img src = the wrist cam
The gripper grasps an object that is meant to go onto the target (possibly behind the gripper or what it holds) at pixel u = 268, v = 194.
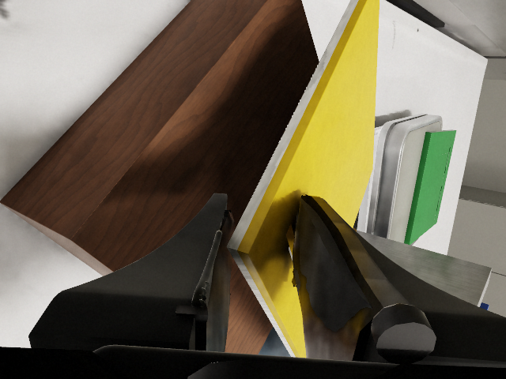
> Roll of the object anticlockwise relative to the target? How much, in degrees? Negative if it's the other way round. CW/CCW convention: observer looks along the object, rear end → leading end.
0

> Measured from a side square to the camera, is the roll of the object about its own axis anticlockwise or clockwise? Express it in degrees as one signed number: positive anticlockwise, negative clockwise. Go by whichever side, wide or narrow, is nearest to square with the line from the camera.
-32

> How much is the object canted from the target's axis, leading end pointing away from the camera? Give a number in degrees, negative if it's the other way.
-11

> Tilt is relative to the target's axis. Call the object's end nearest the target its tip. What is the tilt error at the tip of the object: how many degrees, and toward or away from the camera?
11° toward the camera

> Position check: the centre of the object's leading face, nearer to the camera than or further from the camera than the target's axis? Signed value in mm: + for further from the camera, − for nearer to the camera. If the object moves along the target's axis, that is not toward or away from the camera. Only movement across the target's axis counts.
5.7

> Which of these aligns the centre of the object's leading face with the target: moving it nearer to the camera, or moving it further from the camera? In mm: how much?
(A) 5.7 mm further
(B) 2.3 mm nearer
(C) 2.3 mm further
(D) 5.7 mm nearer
D

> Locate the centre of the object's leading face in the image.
(324, 189)

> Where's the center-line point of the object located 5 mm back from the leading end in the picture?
(336, 192)

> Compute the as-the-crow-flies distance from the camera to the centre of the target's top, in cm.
17.9 cm

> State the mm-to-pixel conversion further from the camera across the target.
1.2

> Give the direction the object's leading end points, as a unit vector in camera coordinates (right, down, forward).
[-0.89, -0.22, 0.40]

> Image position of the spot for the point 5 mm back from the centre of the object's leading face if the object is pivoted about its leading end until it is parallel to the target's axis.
(335, 191)

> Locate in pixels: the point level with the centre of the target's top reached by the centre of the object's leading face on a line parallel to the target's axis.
(279, 178)
